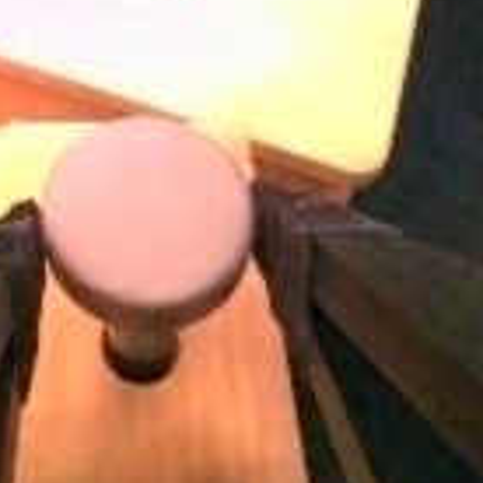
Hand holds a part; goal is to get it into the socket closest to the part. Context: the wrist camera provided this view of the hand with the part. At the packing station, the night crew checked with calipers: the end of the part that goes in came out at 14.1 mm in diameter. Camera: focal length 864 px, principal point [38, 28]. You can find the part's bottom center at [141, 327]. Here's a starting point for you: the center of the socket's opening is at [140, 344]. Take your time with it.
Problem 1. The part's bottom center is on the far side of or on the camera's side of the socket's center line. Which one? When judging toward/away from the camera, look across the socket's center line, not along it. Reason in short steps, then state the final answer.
Bottom at [141, 327], socket at [140, 344]
Gap along the axis ≈ 2.6 mm
Pushed straight in, it lands at [140, 333]
Its miss has a component of 10.9 px away from the camera
Scale that way ≈ 4.68 px/mm
Offset = 10.9 / 4.68 = 2.3 mm
=> far side
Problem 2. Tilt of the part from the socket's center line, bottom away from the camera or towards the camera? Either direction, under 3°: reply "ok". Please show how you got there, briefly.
If it were straight, the part would be seen about 23° from end-on
It's seen about 19° from end-on
Its rear end leans 23 - 19 = 4° towards the camera, so its bottom points away from the camera
=> away
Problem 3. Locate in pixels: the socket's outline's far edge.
[146, 306]
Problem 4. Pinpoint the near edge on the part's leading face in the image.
[136, 361]
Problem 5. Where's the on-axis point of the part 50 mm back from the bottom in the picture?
[145, 219]
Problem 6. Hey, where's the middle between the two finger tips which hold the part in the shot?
[142, 205]
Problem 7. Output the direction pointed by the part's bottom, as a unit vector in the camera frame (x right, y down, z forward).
[0.08, 0.62, 0.78]
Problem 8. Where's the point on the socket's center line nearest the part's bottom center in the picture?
[141, 339]
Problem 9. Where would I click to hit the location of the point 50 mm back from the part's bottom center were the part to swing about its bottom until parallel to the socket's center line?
[160, 203]
